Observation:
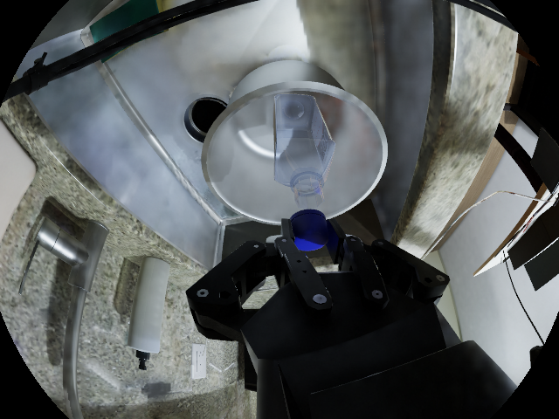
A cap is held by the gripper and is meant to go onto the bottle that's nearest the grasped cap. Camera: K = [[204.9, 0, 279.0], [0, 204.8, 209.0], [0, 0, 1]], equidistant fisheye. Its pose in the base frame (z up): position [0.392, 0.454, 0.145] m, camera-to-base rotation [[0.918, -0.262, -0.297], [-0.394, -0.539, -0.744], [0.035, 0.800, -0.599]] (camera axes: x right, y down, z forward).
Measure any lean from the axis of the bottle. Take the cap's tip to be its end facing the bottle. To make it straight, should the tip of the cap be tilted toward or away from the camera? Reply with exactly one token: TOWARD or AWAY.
TOWARD
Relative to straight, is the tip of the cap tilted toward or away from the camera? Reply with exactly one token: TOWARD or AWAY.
AWAY
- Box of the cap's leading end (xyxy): [289, 209, 325, 231]
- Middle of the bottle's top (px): [310, 201]
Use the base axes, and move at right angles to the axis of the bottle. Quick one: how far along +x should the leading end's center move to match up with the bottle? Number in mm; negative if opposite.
+6.2
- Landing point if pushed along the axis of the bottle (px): [305, 207]
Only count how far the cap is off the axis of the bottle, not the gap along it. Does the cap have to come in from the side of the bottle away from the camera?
Yes
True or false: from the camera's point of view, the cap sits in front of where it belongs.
False
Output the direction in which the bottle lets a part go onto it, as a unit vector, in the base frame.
[0.00, 0.00, -1.00]
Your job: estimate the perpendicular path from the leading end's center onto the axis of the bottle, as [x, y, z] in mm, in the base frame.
[6.2, 6.8, 0.0]
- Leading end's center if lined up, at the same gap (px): [312, 215]
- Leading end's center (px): [307, 221]
